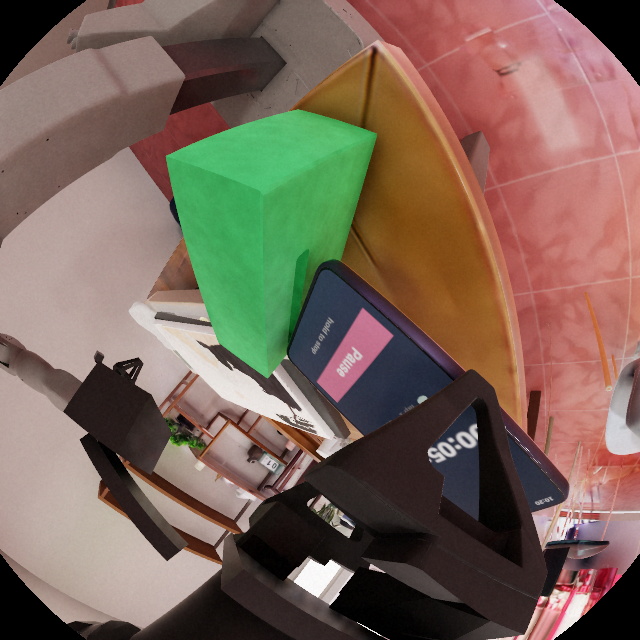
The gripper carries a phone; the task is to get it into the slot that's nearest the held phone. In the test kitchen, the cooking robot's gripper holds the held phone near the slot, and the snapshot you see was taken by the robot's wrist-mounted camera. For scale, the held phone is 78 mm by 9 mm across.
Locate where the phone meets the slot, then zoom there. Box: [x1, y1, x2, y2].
[190, 200, 560, 570]
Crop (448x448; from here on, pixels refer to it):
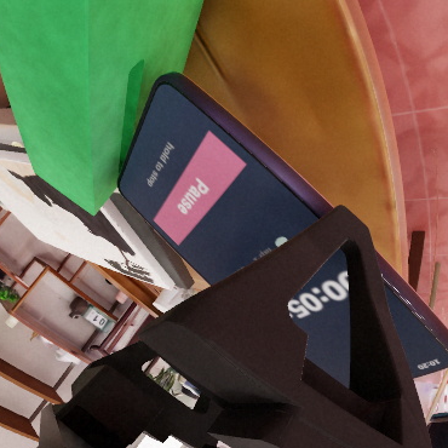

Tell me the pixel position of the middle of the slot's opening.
[128, 128]

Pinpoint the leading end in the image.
[137, 135]

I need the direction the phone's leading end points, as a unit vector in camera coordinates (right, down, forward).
[-0.69, -0.66, 0.30]

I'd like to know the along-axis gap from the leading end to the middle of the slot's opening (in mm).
4.2 mm

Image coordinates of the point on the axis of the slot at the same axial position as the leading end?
[136, 133]

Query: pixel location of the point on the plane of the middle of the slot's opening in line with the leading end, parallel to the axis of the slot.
[129, 130]

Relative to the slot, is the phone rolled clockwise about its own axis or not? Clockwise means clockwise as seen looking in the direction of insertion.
Yes

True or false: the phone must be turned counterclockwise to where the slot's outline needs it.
True

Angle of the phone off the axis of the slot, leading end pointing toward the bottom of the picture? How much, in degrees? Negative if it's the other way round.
-12

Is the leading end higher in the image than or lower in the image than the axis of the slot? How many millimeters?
Lower, 0.3 mm

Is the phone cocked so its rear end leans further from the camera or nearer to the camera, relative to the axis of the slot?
Nearer

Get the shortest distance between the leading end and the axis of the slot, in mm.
2.6 mm
